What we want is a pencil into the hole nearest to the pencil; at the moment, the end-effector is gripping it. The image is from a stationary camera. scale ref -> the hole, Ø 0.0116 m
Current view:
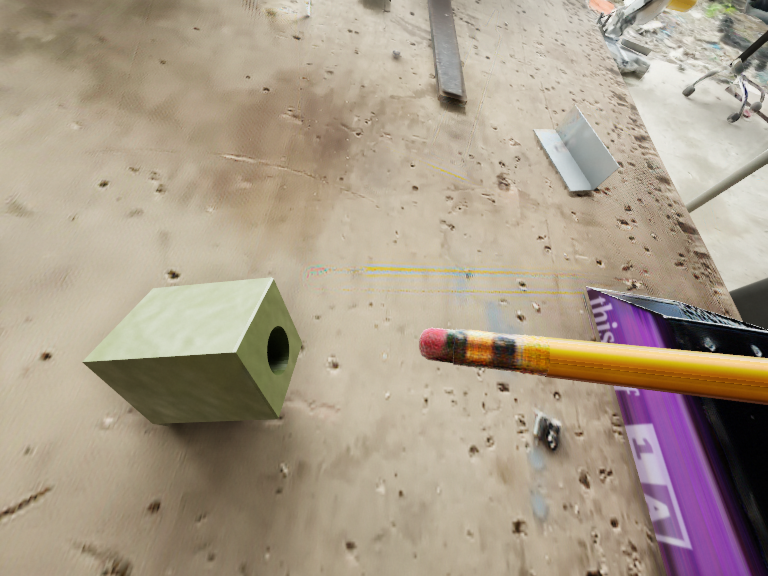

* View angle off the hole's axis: 64°
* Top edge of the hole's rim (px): [278, 325]
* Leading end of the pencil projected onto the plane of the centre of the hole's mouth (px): [278, 351]
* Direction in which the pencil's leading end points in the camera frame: [-0.96, -0.06, 0.26]
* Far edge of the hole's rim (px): [289, 349]
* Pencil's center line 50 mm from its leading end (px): [687, 372]
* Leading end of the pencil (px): [419, 342]
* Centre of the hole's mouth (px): [279, 350]
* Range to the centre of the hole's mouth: 8.2 cm
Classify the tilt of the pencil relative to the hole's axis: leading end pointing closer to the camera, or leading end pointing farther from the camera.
Farther
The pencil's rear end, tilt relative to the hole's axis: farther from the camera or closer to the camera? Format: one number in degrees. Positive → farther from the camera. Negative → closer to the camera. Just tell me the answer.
-7
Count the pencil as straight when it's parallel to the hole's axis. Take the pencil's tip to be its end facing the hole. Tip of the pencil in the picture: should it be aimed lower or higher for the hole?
lower
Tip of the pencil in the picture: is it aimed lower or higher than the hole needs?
higher
